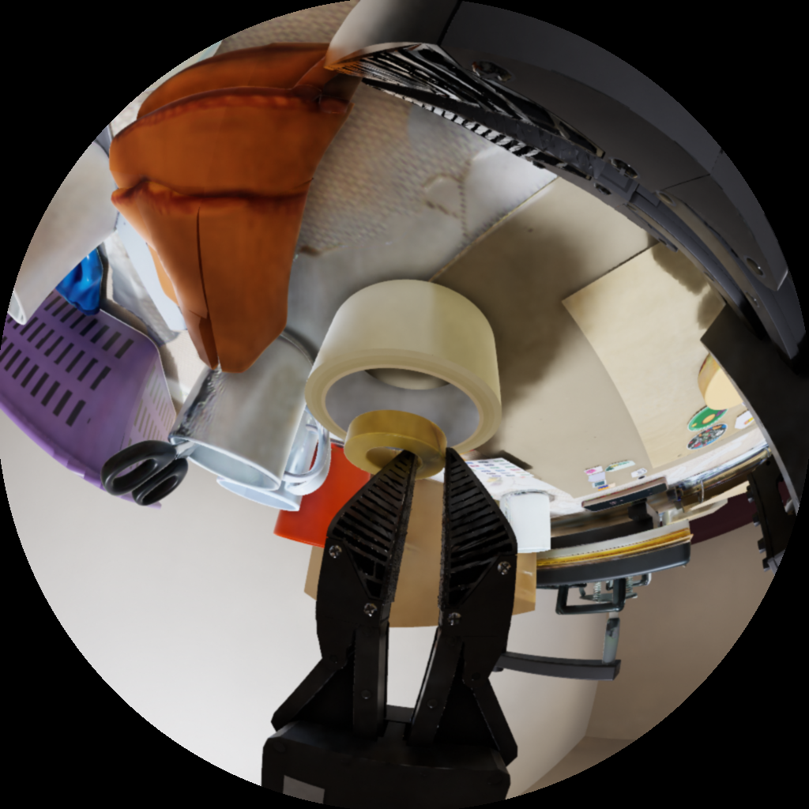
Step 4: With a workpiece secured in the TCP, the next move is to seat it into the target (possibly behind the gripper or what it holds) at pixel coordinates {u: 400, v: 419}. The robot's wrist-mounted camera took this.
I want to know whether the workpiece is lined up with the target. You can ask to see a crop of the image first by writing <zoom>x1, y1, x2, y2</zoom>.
<zoom>210, 260, 530, 580</zoom>
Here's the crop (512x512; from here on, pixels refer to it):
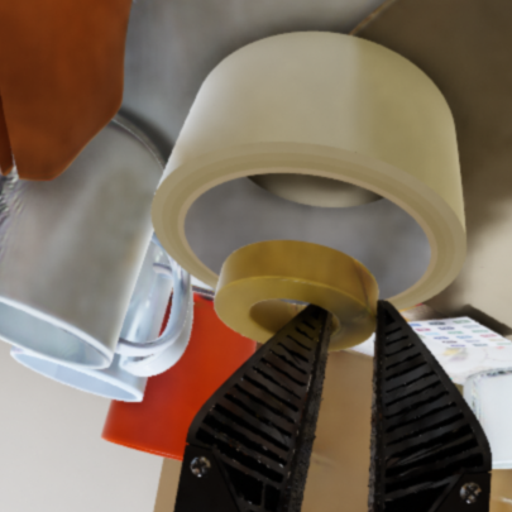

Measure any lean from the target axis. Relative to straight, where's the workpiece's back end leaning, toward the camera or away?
It's leaning toward the camera.

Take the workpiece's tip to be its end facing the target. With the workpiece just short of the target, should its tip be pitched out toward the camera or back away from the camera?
Out toward the camera

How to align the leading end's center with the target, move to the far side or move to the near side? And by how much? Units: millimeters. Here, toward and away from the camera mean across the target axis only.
1.6 mm to the near side
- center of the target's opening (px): [304, 255]
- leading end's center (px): [299, 285]
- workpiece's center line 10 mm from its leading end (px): [294, 315]
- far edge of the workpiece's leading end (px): [294, 318]
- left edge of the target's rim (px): [184, 236]
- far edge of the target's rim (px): [297, 304]
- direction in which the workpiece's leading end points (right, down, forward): [0.13, -0.79, 0.59]

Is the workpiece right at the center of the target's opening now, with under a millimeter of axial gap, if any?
no
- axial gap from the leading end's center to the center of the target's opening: 9.7 mm
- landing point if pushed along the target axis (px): [303, 257]
